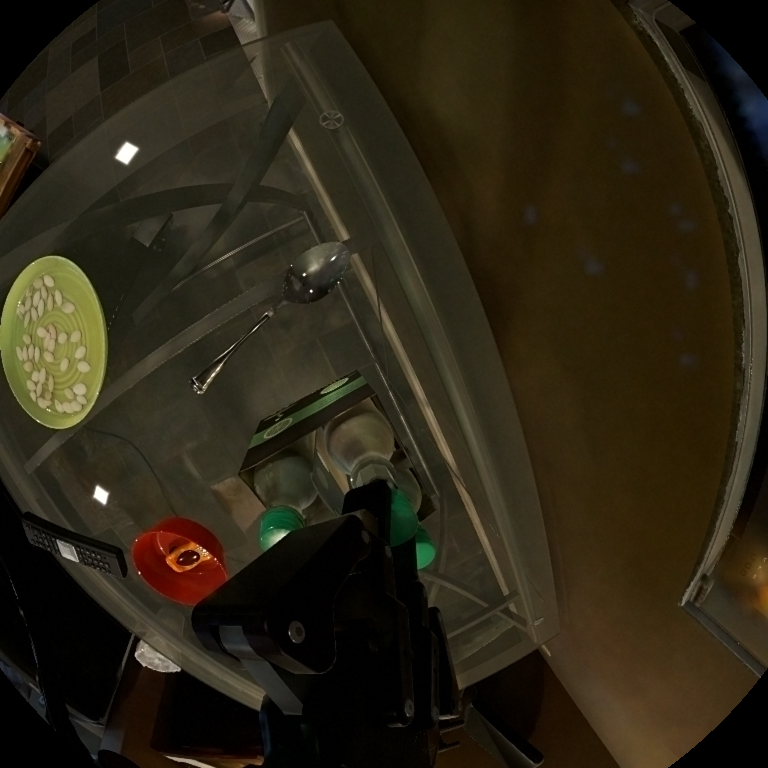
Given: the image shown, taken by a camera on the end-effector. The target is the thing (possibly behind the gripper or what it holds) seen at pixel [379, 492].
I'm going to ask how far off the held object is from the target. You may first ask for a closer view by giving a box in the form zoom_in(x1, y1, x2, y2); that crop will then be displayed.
zoom_in(320, 450, 430, 560)
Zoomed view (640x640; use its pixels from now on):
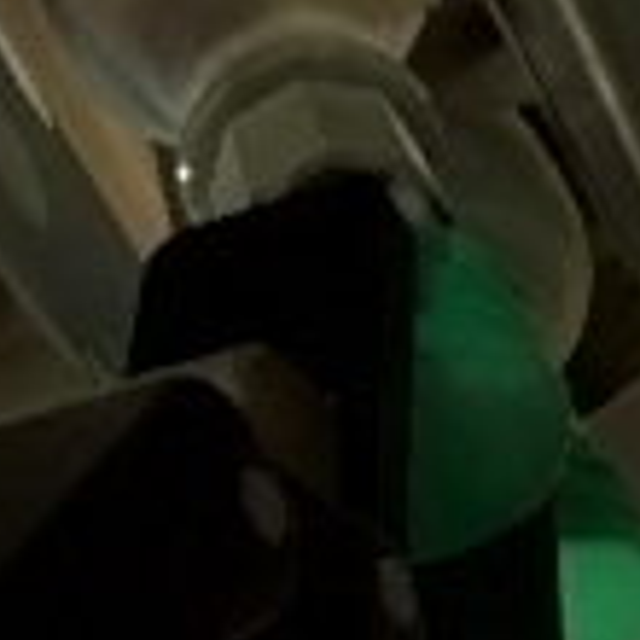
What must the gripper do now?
Swing the held object's tail end 3.8 degrees to the near side, pivoting on its leading end. Shift the held object 5 mm to the near side. Then guide it straight on.
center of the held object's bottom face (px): [381, 337]
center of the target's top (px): [344, 246]
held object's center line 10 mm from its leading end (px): [408, 410]
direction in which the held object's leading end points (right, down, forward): [-0.22, -0.30, 0.93]
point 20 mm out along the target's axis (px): [394, 373]
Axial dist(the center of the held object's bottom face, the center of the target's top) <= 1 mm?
no
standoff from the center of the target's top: 8 mm
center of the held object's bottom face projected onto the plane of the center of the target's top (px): [361, 286]
